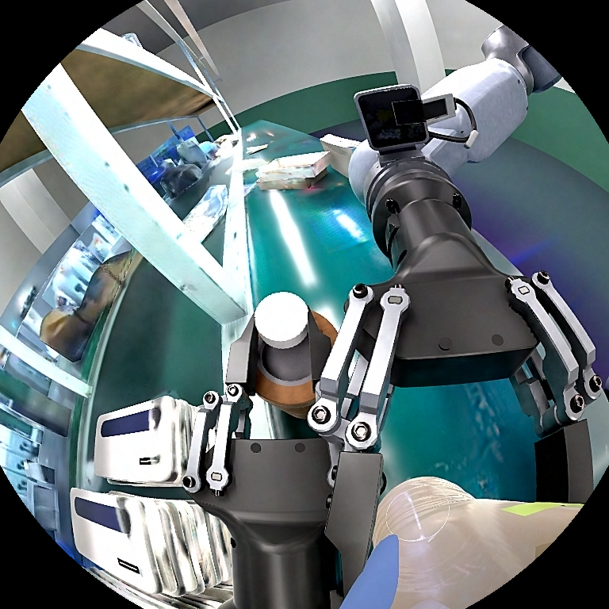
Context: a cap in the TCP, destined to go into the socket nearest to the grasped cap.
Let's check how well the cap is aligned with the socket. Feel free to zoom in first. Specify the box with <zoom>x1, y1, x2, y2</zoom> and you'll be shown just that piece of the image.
<zoom>200, 270, 360, 430</zoom>
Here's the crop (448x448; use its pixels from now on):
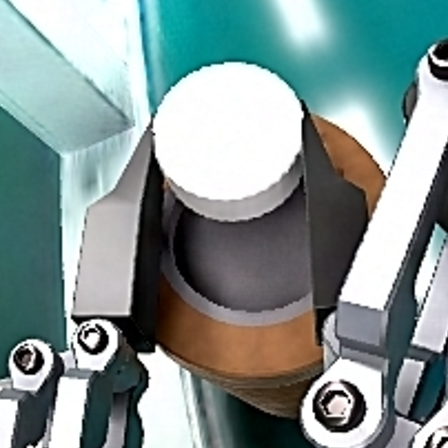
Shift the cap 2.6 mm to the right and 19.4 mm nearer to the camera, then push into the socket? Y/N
No. Swing the cap's rear end 4° to the right and 3° further from the camera, pivoting on its leading end. Then make that move, and push it straight in.
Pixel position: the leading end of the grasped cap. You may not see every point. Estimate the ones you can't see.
(234, 153)
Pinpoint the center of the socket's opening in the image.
(253, 228)
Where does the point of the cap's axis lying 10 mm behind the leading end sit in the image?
(229, 136)
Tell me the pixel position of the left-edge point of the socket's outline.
(168, 237)
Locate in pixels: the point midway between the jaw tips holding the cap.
(230, 108)
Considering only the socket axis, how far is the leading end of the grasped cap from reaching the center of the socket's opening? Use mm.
4.1 mm
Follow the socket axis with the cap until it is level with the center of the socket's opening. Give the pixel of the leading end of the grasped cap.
(235, 160)
